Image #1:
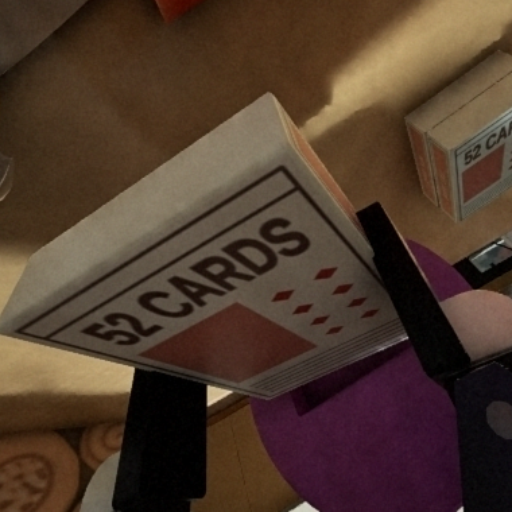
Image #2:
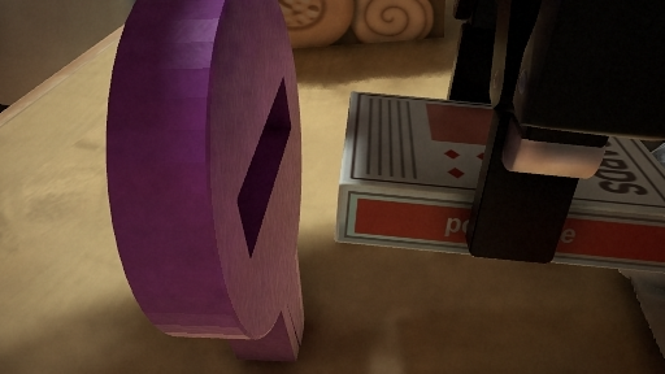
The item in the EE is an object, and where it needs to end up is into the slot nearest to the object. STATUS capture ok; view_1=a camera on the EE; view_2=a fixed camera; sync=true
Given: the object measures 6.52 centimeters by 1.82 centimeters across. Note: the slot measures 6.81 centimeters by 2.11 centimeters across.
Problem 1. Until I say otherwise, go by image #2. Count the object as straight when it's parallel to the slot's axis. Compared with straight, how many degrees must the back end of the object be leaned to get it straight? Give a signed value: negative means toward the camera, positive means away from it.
-6°
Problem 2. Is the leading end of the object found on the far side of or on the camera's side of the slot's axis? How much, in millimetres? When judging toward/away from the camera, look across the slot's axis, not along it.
0 mm
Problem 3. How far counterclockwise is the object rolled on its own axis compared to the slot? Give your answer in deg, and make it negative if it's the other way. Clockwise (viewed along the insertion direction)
-8
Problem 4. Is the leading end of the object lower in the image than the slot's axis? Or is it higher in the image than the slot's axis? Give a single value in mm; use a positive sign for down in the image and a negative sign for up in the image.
0
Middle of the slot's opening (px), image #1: [354, 348]
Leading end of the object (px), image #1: [336, 340]
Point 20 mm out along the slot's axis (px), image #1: [339, 341]
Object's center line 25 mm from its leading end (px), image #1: [303, 320]
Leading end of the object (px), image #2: [343, 156]
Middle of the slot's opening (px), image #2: [268, 157]
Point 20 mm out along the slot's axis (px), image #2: [333, 157]
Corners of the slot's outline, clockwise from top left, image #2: [283, 74], [291, 127], [250, 260], [236, 200]
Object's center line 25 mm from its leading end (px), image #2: [426, 164]
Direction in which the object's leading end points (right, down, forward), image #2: [-1.00, -0.09, 0.03]
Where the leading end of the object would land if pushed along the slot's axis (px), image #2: [268, 157]
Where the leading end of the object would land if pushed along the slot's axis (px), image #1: [354, 348]
